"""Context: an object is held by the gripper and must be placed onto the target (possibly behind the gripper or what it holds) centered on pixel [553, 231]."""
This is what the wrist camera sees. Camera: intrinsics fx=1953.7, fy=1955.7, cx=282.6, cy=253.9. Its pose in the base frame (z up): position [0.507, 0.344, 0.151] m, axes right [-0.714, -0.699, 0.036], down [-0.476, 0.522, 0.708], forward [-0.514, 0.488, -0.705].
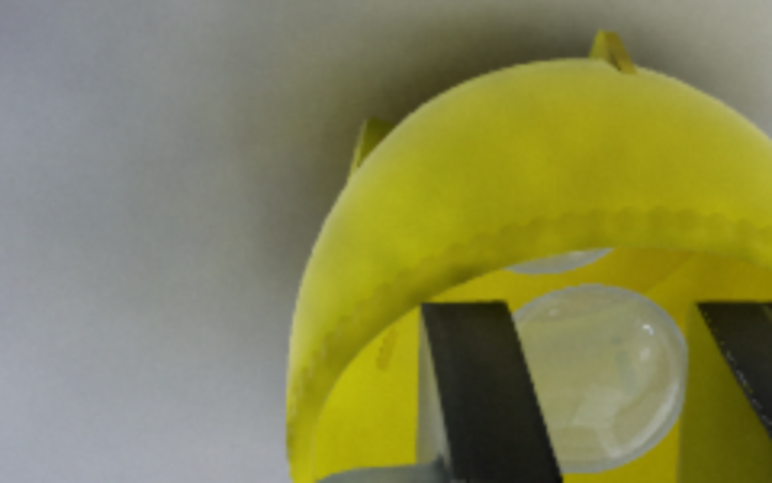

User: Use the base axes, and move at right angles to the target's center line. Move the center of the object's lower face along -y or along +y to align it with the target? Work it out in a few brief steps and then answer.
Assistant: Move right ≈ 0.0 mm, along [-0.54, -0.84, 0.00]
Move to the far side ≈ 9.0 mm, along [-0.84, 0.54, 0.00]
y: 0.0 × -0.84 + 9.0 × 0.54 = 4.9 mm
=> +y
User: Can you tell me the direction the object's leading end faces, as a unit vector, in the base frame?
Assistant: [-0.10, 0.09, -0.99]
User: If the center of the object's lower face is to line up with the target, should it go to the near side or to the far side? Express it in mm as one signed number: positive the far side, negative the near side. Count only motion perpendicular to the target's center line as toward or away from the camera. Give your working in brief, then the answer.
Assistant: Leading end at [578, 362], target at [553, 231]
Gap along the axis ≈ 25.5 mm
Pushed straight on, it lands at [541, 168]
Its miss has a component of 64.4 px to the near side
Scale that way ≈ 7.13 px/mm
Offset = 64.4 / 7.13 = 9.0 mm
=> 9.0
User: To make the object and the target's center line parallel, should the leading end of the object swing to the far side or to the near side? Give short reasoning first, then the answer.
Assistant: If it were straight, the object would be seen about 49° from end-on
It's seen about 42° from end-on
Its rear end leans 49 - 42 = 7° to the near side, so its leading end points to the far side
=> near side
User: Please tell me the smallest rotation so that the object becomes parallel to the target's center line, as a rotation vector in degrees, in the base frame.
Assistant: [-5, -6, 0]
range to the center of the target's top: 20.0 cm
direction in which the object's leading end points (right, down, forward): [-0.03, -0.61, 0.79]
